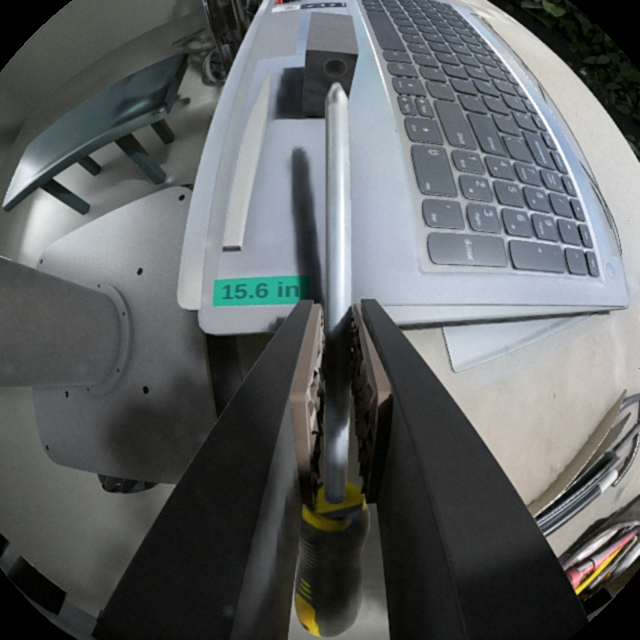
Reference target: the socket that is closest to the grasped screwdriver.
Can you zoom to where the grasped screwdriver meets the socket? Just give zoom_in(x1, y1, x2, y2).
zoom_in(280, 10, 420, 150)
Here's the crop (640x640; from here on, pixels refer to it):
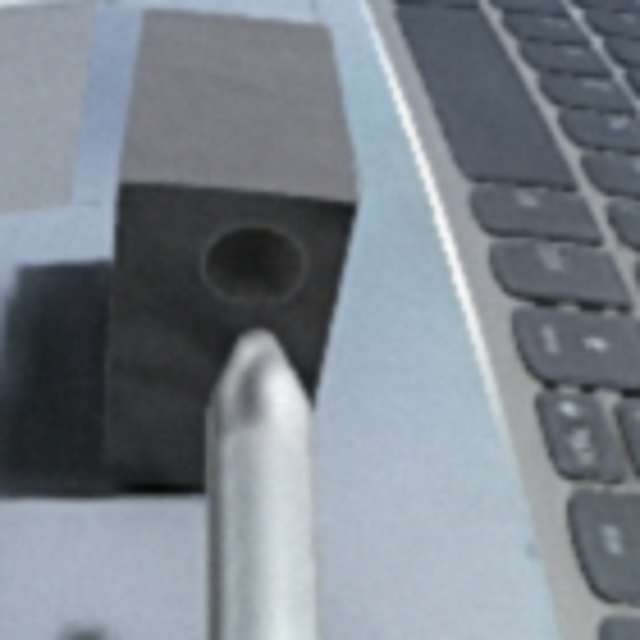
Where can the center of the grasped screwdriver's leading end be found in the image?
(256, 333)
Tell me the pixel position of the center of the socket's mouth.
(253, 265)
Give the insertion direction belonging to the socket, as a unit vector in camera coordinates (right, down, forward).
[0.02, -0.99, 0.14]
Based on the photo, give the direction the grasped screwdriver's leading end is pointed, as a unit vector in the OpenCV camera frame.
[0.00, -1.00, -0.09]
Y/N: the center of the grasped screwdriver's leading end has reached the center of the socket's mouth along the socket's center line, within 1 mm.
No
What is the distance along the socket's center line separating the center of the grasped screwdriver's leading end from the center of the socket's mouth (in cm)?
1.96
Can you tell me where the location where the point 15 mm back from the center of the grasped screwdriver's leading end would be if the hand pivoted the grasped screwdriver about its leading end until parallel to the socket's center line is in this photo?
(258, 440)
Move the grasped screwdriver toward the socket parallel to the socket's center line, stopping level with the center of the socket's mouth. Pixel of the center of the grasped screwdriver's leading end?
(254, 225)
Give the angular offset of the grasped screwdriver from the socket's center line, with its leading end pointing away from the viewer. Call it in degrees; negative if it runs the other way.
-13
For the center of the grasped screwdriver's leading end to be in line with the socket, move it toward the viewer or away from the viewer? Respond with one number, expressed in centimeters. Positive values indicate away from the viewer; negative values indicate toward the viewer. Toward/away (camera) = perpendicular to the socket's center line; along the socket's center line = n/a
+0.46
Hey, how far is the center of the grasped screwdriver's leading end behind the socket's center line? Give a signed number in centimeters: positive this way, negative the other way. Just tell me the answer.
-0.46
